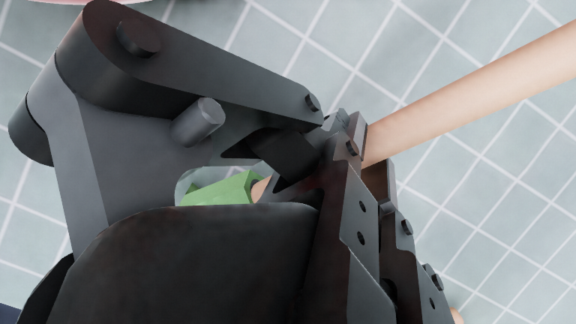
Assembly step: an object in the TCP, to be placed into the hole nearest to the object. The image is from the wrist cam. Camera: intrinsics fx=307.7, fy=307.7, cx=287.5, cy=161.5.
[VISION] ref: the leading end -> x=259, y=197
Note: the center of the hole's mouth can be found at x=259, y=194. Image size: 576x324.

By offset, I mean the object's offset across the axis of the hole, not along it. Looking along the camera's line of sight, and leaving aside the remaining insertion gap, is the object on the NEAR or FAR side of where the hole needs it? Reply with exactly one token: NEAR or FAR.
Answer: NEAR

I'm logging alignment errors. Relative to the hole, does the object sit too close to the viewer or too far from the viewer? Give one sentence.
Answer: It sits too close to the viewer.

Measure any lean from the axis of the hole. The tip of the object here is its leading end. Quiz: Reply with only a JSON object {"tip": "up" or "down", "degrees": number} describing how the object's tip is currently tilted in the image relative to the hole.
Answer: {"tip": "down", "degrees": 4}

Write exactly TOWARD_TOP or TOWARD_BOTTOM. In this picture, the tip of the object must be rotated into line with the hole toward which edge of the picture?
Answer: TOWARD_TOP

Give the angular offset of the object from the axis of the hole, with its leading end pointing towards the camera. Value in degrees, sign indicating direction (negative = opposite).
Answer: -13

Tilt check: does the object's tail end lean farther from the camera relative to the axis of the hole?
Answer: No

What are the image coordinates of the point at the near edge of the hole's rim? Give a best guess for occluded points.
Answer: x=252, y=196

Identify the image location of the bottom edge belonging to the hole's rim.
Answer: x=264, y=207

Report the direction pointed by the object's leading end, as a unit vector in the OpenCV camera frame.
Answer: [-0.73, 0.38, 0.56]

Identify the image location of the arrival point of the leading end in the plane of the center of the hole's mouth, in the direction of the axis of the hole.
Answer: x=251, y=200

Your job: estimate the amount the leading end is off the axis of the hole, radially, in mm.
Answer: 10
